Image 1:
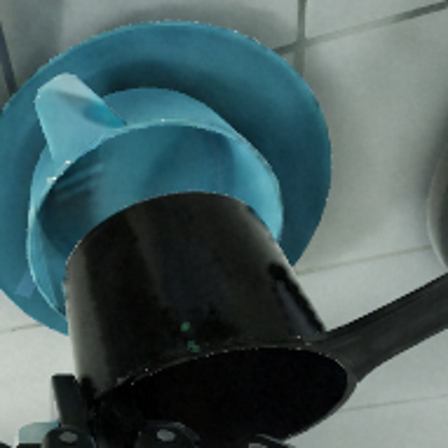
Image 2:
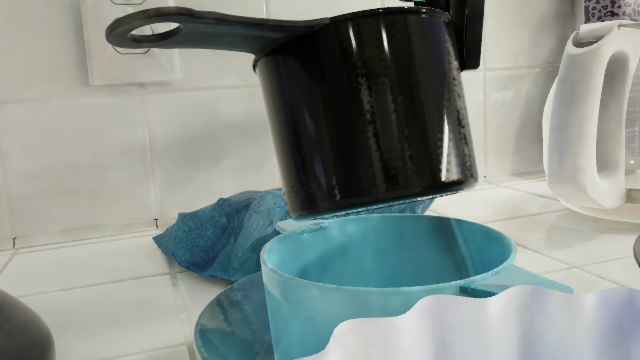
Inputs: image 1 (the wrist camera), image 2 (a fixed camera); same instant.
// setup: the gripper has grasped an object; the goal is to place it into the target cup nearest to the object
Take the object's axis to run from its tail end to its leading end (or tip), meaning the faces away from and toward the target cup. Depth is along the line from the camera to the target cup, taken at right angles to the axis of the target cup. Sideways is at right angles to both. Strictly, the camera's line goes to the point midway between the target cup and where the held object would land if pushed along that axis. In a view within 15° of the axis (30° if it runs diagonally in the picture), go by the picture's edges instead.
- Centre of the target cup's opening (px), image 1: (151, 244)
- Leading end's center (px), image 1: (159, 263)
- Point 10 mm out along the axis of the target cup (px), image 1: (157, 258)
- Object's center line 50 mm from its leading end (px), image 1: (201, 385)
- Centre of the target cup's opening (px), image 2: (384, 244)
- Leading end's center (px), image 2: (383, 206)
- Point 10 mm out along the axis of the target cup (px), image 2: (383, 218)
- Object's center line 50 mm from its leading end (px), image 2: (358, 75)
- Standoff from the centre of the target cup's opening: 14.8 mm
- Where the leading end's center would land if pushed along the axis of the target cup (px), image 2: (385, 245)
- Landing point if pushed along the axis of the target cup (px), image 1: (152, 241)
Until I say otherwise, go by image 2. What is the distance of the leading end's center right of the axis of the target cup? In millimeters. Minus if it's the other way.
0.3
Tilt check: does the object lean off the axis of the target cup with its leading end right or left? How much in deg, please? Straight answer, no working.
Right, 8.2 deg
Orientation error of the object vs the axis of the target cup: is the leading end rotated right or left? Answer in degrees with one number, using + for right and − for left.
8.2
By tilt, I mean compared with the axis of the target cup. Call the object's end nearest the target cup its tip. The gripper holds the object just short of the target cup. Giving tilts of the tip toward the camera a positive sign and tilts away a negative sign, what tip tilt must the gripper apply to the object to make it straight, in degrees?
-14.0°
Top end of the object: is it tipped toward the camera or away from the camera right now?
away
